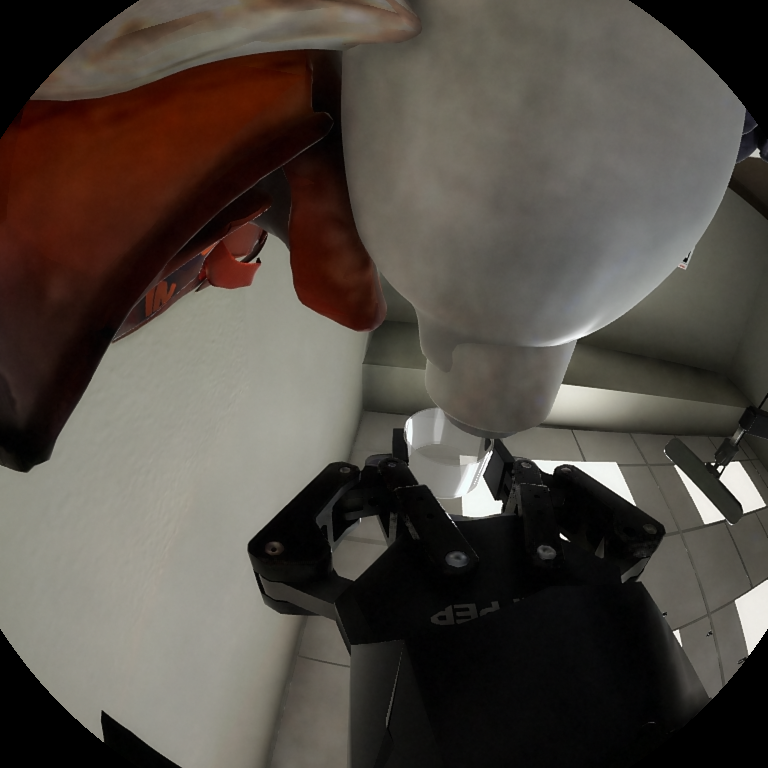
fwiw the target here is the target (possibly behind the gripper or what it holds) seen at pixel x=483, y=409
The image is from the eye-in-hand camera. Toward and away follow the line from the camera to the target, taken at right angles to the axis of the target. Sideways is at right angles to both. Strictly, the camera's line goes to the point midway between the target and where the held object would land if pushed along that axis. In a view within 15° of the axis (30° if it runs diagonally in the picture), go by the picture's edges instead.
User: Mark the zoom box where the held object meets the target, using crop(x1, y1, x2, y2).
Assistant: crop(350, 320, 580, 550)
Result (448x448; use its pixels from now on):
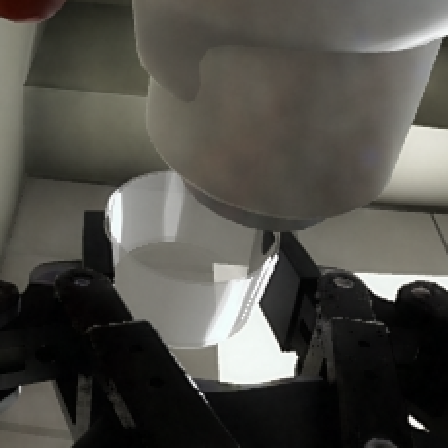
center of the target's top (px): (260, 173)
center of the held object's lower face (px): (194, 221)
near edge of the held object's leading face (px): (173, 281)
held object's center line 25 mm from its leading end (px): (179, 289)
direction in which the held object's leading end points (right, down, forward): [0.03, -0.86, -0.51]
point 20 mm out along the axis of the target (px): (243, 234)
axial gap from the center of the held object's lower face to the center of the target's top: 18.3 mm
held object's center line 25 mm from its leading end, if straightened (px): (178, 285)
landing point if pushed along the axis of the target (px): (206, 164)
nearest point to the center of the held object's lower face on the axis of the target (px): (244, 229)

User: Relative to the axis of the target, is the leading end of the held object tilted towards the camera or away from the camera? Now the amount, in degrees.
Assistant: away, 3°

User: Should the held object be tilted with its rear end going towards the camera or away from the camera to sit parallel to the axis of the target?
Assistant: away
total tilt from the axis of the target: 3°
